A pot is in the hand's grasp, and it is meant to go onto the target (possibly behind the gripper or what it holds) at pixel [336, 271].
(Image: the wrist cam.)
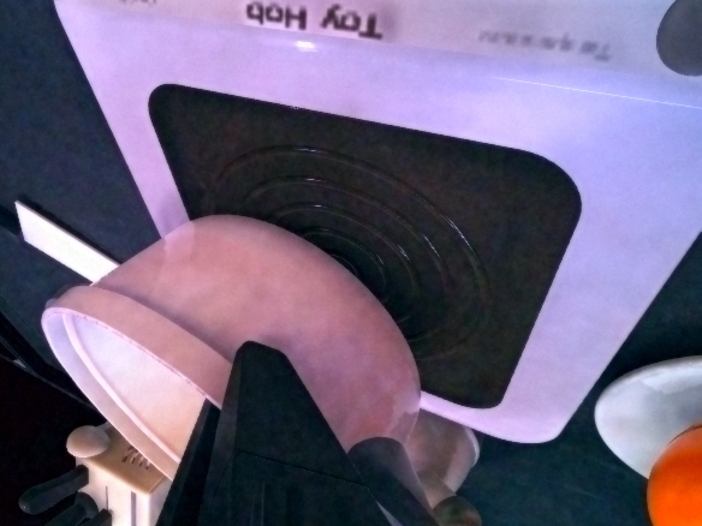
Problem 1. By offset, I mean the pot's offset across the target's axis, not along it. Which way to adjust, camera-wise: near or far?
Near.
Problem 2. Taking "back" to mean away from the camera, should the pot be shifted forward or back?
forward
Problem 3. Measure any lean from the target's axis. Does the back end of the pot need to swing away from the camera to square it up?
Yes
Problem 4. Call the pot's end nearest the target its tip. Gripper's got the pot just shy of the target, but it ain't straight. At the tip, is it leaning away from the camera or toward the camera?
Away
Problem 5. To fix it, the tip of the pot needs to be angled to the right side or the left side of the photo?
It needs to be angled to the left side.
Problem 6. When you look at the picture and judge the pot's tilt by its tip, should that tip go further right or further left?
The tip should go further left.
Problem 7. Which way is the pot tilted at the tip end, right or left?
Right
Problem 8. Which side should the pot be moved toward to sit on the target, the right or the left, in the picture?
right
